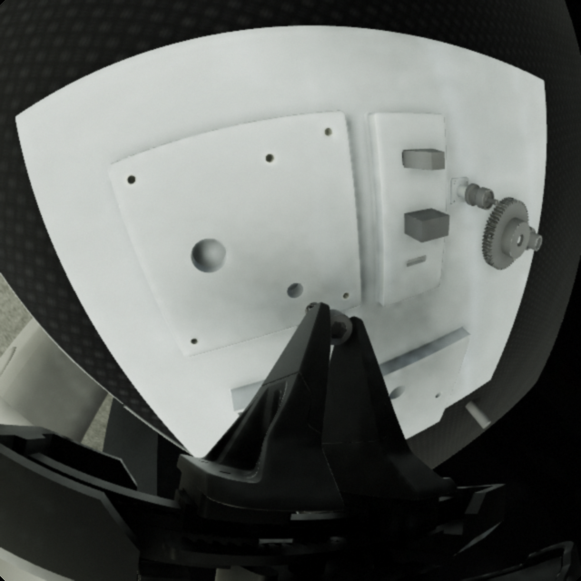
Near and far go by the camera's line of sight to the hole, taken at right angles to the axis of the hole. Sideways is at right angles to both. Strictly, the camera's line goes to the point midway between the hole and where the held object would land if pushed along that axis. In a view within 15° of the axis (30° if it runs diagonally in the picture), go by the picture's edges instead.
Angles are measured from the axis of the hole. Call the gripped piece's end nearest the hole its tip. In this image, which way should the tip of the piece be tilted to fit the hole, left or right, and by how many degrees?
Right, 8 degrees

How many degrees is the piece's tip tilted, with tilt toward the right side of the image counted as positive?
-8°

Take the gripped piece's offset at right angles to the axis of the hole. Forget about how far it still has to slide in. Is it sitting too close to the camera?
No

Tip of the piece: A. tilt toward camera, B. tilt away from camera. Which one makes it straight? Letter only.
A

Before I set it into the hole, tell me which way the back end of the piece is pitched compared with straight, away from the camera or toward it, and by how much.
Toward the camera by 13°

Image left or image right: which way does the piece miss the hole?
Image right

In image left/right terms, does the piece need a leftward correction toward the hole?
Yes

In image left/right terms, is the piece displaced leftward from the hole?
No
